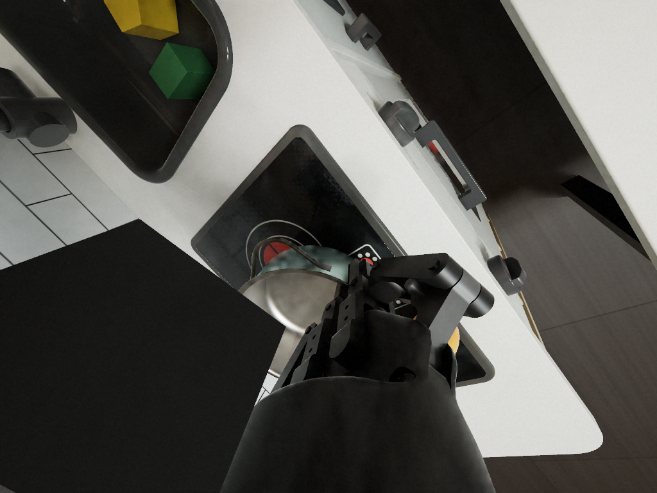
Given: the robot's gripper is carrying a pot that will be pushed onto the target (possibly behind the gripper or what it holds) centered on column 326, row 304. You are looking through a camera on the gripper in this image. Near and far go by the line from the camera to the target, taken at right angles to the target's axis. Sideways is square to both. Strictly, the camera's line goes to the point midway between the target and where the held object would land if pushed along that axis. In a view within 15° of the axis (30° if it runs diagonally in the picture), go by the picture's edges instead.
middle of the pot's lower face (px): (319, 294)
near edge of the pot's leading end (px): (341, 252)
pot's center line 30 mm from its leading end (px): (312, 317)
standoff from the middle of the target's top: 14 mm
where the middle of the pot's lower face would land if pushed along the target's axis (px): (324, 285)
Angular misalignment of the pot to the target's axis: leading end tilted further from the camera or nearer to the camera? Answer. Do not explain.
further
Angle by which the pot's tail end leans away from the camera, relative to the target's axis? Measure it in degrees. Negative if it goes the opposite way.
-4.7
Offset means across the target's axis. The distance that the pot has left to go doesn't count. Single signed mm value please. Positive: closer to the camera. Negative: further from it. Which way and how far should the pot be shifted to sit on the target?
-21
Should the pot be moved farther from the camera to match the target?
Yes
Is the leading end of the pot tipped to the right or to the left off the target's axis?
left
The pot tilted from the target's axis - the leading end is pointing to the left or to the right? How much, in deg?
left, 8.8 degrees
